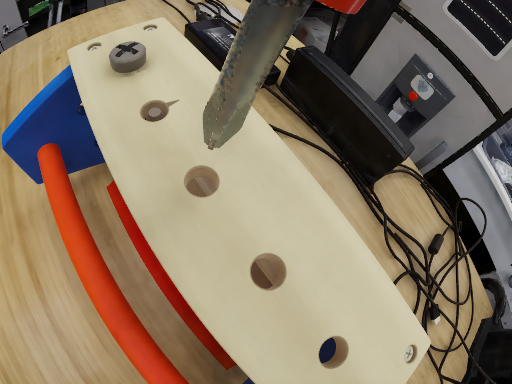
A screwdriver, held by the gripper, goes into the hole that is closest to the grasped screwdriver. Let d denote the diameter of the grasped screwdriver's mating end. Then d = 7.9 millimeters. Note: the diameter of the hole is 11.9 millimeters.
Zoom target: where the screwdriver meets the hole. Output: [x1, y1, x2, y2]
[90, 60, 270, 240]
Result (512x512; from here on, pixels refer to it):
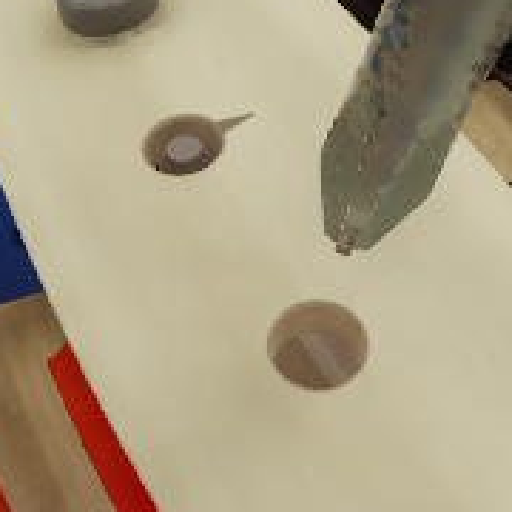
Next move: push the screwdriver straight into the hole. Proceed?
Not yet. Swing the screwdriver's top 9 degrees left and 3 degrees closer to the camera, pivoting on its leading end. Shift the screwdriver 1.7 mm left and 3.2 mm closer to the camera. Then slide it straight in.
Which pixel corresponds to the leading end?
(346, 240)
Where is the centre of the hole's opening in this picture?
(318, 343)
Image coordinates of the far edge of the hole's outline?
(323, 302)
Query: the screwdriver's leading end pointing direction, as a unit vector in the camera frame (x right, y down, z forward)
[-0.39, 0.44, 0.81]
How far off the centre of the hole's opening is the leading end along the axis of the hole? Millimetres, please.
19.1 mm
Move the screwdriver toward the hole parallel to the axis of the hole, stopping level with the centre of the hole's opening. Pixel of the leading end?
(334, 323)
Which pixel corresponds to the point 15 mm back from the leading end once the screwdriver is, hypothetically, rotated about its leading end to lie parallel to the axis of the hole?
(362, 146)
